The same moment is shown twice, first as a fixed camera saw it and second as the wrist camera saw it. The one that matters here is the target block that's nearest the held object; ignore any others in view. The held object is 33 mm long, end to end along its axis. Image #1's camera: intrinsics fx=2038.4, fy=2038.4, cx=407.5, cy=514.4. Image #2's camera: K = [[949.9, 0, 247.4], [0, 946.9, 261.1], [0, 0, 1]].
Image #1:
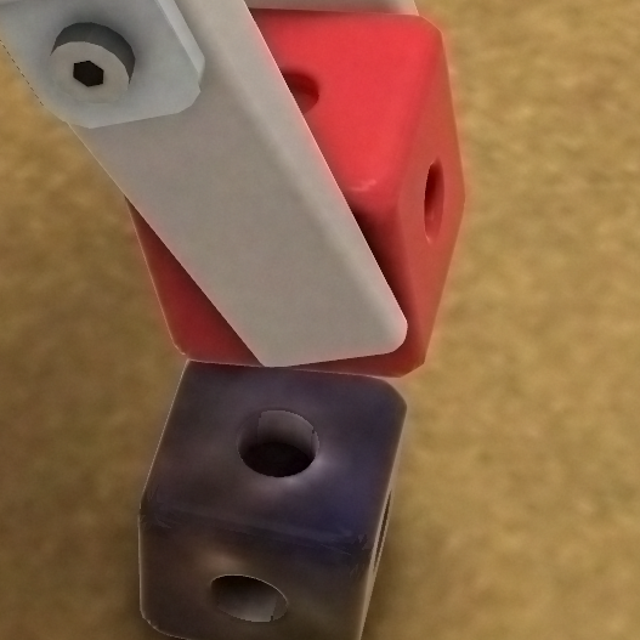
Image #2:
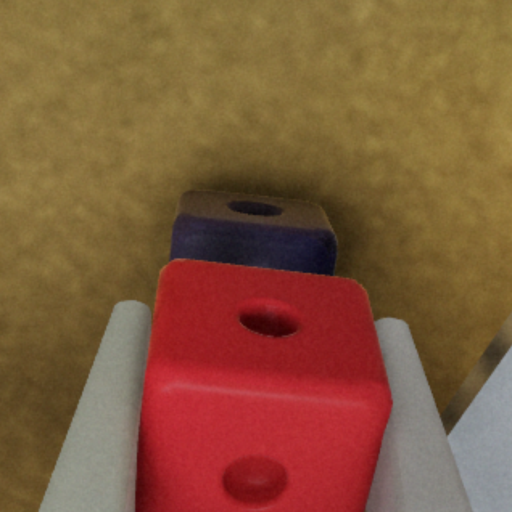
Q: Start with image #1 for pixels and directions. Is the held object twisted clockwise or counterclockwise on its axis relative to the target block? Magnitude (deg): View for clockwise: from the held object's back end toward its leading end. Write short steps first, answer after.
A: Across its leading end, its midline runs from [209, 274] to [446, 291]
Matched to the target block, that would run from [208, 276] to [446, 289]
So it's rolled about 1° clockwise
Final answer: 1° clockwise

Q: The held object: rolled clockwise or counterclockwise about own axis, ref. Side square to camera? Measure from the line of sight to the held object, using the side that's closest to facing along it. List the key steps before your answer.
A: Across its leading end, its midline runs from [209, 274] to [446, 291]
Square to the camera, that would run from [206, 310] to [445, 255]
So it's rolled about 23° clockwise
Final answer: Clockwise

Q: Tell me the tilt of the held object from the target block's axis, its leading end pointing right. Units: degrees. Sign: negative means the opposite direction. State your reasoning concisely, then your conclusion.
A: Leading end at [326, 282]
10 mm back along its center line: [313, 229]
If it were straight, that would be at [330, 231]
The difference has a component of 16.9 px left
At about 7.82 px/mm, that's 16.9 / 7.82 = 2.2 mm
Its back end leans asin(2.2 / 10) = 13° that way, so its leading end points right
Final answer: 13
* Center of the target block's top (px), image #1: [277, 441]
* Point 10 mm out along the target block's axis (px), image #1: [280, 399]
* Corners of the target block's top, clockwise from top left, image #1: [195, 334], [408, 378], [365, 554], [138, 507]
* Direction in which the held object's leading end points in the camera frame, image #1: [0.13, 0.59, 0.80]
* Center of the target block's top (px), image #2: [247, 307]
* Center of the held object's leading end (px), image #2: [251, 347]
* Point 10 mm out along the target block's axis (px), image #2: [248, 324]
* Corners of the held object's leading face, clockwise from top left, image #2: [164, 251], [365, 275], [329, 433], [145, 414]
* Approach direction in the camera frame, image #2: [-0.02, -0.28, 0.96]
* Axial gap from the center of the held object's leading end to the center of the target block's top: 35.8 mm
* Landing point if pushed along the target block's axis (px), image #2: [246, 284]
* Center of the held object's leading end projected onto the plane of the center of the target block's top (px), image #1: [311, 444]

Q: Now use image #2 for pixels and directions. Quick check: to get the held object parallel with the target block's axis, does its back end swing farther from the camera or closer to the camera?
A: Closer

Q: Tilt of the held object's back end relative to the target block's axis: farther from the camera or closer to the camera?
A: Farther

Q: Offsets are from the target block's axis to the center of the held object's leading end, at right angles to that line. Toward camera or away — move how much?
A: 5.0 mm away from the camera.

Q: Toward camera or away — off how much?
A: 5.0 mm toward the camera.
